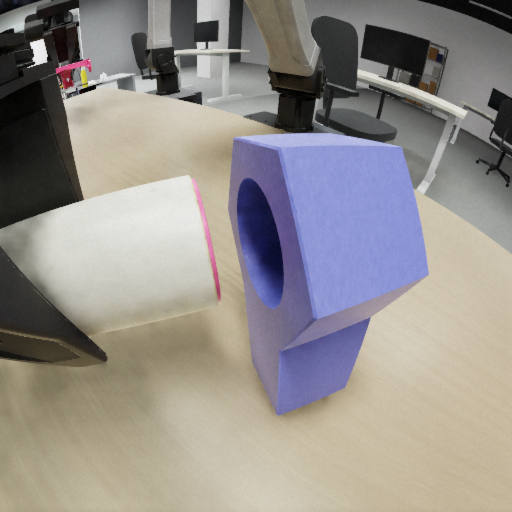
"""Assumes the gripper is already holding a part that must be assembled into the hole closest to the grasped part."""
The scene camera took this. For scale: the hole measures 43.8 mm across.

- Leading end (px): (205, 240)
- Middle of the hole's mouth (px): (255, 244)
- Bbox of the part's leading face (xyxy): [192, 174, 222, 304]
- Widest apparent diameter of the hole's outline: 134 px
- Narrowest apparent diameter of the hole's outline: 39 px
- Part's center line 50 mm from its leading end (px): (64, 274)
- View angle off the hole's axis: 74°
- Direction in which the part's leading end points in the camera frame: [0.94, -0.22, 0.25]
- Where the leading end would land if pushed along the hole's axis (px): (252, 230)
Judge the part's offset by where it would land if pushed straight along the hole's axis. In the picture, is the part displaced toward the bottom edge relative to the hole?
No
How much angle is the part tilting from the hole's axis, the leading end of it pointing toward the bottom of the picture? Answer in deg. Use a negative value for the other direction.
-1
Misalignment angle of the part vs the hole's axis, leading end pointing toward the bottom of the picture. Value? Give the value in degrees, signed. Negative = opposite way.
-1
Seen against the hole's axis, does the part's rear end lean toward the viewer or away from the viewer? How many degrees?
Away, 1°
